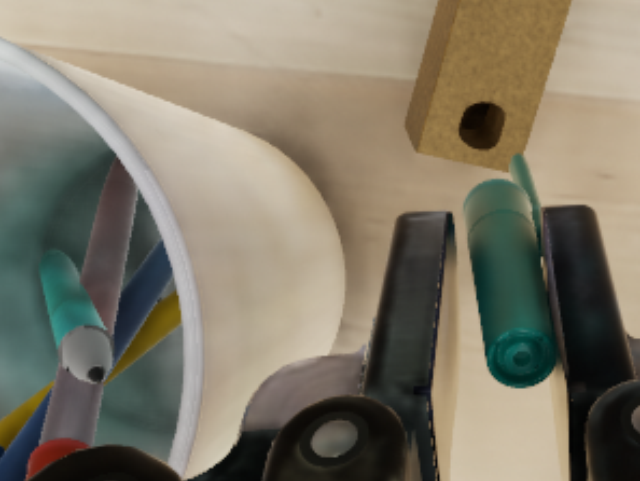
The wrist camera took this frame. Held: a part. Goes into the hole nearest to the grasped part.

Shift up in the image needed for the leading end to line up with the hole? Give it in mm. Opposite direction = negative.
-4

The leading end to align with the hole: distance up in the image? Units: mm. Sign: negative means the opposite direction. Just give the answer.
-4

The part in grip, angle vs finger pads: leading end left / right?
Left

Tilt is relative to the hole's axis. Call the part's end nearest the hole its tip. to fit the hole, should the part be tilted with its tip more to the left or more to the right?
left

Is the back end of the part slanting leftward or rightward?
It slants leftward.

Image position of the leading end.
[517, 161]

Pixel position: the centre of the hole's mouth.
[481, 125]

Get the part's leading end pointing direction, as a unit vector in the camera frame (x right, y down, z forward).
[-0.10, -0.38, 0.92]

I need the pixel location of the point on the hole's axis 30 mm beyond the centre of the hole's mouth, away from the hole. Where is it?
[517, 176]

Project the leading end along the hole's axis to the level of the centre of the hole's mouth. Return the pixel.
[478, 108]

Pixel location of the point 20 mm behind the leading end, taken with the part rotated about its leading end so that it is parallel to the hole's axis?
[548, 204]
